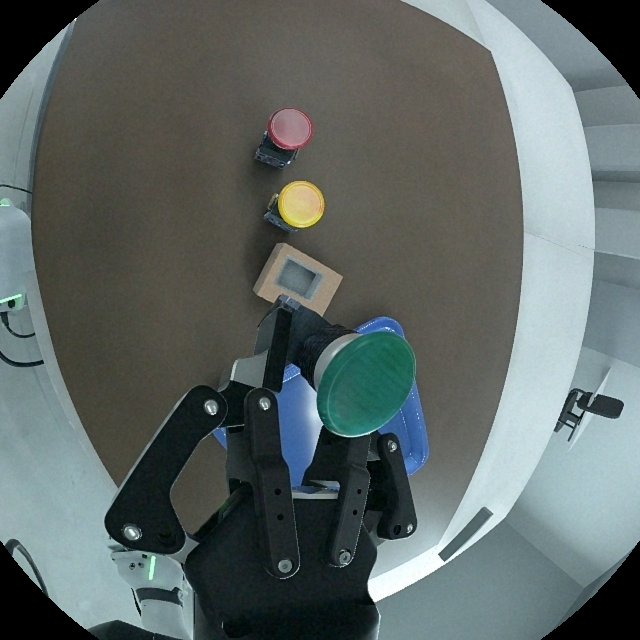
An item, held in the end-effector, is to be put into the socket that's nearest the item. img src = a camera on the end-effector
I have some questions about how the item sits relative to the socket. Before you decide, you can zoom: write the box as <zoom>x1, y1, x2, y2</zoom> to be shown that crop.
<zoom>150, 250, 390, 490</zoom>
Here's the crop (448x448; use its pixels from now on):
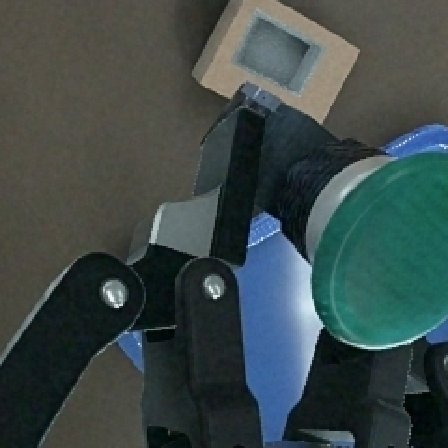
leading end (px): (263, 144)
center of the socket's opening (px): (278, 54)
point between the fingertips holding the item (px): (302, 154)
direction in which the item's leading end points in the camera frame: [-0.43, -0.25, 0.87]
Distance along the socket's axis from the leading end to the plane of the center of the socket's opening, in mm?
Unclear at this size: roughly 92 to 119 mm. A closer look would help.
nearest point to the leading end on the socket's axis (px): (367, 87)
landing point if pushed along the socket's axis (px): (212, 88)
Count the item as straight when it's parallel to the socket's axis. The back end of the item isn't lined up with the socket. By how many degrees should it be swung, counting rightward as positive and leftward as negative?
-5°
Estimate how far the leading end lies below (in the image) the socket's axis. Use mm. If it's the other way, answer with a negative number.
15.4
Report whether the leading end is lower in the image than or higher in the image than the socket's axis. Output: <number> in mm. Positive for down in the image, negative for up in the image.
15.4
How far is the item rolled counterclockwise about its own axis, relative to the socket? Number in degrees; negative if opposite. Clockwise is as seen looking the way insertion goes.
-11
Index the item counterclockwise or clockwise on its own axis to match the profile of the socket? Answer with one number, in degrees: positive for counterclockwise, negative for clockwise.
11
